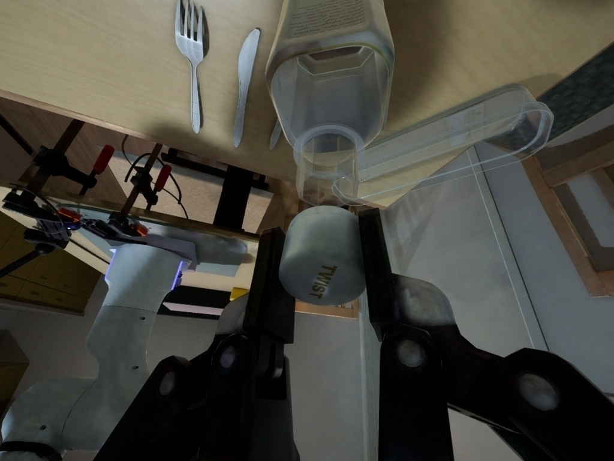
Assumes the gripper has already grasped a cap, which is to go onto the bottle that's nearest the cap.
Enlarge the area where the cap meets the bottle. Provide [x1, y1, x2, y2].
[230, 130, 420, 320]
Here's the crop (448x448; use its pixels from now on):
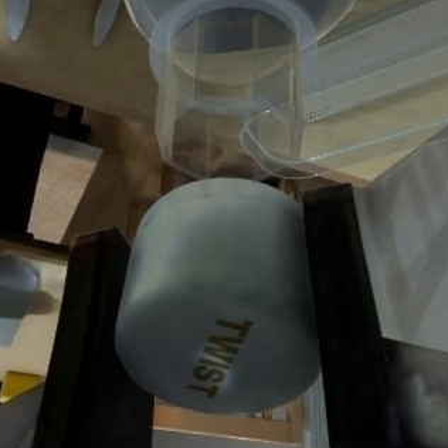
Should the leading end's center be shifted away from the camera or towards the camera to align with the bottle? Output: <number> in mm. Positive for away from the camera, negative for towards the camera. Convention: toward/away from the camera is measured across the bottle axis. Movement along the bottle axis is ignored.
-5.8
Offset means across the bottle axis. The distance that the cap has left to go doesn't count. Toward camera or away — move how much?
5.8 mm toward the camera.
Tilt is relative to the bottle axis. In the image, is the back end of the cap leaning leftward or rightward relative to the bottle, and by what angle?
Leftward, 3°
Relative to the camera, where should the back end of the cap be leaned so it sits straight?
Away from the camera
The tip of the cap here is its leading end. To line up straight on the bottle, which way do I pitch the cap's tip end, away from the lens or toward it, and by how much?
Toward the lens, 23°
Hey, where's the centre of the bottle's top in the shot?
(228, 145)
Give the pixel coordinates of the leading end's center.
(226, 255)
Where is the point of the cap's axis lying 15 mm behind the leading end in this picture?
(219, 323)
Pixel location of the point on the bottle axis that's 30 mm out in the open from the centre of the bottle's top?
(223, 308)
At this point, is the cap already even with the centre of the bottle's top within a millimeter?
No
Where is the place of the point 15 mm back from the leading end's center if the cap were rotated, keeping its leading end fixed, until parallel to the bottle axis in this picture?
(223, 343)
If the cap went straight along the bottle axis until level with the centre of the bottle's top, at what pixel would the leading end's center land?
(229, 163)
